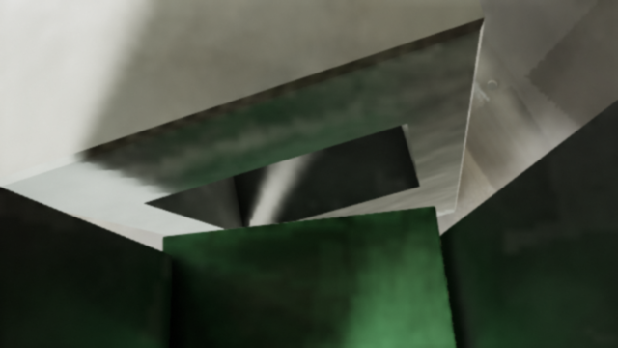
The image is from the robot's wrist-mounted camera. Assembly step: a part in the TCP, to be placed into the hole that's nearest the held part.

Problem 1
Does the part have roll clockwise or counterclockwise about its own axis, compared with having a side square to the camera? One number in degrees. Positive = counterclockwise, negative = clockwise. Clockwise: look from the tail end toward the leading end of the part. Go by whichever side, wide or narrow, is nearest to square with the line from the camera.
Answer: 9
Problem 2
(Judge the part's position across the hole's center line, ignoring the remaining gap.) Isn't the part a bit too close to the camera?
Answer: No
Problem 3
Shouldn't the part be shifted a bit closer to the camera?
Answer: Yes
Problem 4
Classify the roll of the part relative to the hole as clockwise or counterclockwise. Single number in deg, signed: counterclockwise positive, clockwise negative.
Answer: -4
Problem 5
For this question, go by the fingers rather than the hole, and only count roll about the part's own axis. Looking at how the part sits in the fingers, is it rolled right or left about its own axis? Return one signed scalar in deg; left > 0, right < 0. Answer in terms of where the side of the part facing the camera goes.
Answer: 8
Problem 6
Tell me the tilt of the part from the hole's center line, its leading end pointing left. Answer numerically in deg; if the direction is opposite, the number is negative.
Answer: -8
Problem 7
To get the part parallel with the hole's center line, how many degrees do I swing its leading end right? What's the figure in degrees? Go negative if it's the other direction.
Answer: -8
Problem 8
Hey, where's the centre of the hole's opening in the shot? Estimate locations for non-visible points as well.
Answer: (305, 193)
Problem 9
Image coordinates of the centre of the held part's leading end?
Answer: (317, 241)
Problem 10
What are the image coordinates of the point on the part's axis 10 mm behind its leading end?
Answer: (322, 302)
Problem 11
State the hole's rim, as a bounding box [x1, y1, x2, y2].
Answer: [142, 123, 419, 235]
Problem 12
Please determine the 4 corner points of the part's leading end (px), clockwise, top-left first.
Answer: (161, 236), (435, 205), (425, 245), (245, 263)
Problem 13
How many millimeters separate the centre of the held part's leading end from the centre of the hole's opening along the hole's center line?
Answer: 8 mm
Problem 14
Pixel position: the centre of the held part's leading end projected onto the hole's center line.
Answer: (316, 240)
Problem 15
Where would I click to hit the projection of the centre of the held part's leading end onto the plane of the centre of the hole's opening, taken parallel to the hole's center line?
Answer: (306, 195)
